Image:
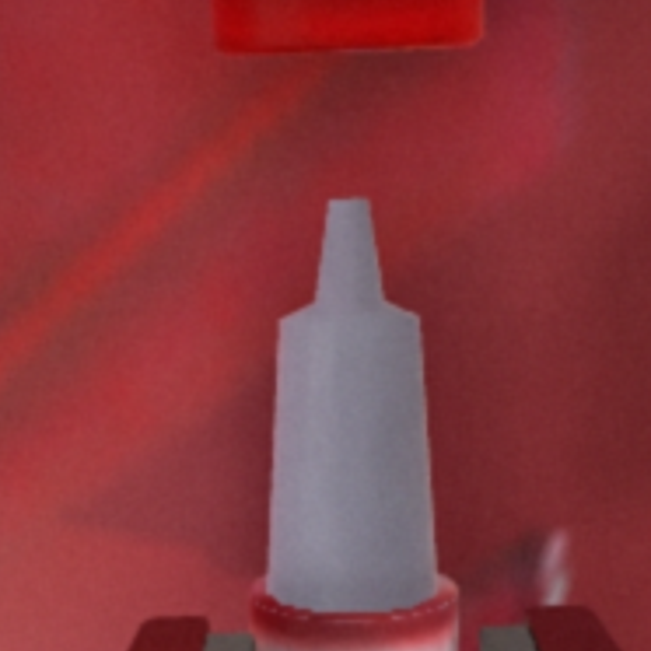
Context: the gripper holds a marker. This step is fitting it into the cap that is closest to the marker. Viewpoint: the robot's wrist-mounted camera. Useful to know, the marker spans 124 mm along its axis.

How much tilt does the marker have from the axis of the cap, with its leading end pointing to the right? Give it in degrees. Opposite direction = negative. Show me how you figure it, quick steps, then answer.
Leading end at (348, 199)
20 mm back along its center line: (349, 525)
If it were straight, that would be at (354, 518)
The difference has a component of 5.5 px to the left
At about 14.63 px/mm, that's 5.5 / 14.63 = 0.4 mm
Its back end leans asin(0.4 / 20) = 1° that way, so its leading end points to the right
Answer: 1
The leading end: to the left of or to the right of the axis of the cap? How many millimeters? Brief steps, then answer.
Leading end at (348, 199), cap at (347, 52)
Gap along the axis ≈ 7.8 mm
Pushed straight in, it lands at (346, 52)
Its miss has a component of 1.3 px to the left
Scale that way ≈ 16.96 px/mm
Offset = 1.3 / 16.96 = 0.1 mm
Answer: 0.1 mm left
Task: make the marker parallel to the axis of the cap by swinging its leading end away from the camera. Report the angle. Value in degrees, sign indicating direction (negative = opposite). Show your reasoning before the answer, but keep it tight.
Leading end at (348, 199)
20 mm back along its center line: (349, 525)
If it were straight, that would be at (354, 518)
The difference has a component of 7.6 px nearer to the camera
At about 4.59 px/mm, that's 7.6 / 4.59 = 1.7 mm
Its back end leans asin(1.7 / 20) = 5° that way, so its leading end points further from the camera
Answer: -5
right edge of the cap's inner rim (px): (462, 47)
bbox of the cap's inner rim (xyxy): [233, 47, 461, 56]
